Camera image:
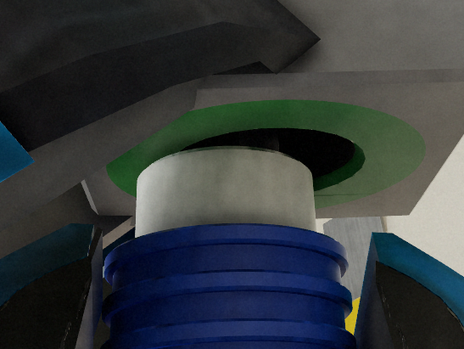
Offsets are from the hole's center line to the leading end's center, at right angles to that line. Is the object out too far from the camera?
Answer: Yes
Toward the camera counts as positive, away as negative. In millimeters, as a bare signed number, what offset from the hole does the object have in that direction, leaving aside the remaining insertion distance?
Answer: -1.4
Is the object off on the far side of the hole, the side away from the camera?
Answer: Yes
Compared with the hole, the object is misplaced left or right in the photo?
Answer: Left
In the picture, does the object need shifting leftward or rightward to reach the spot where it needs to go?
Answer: It needs shifting rightward.
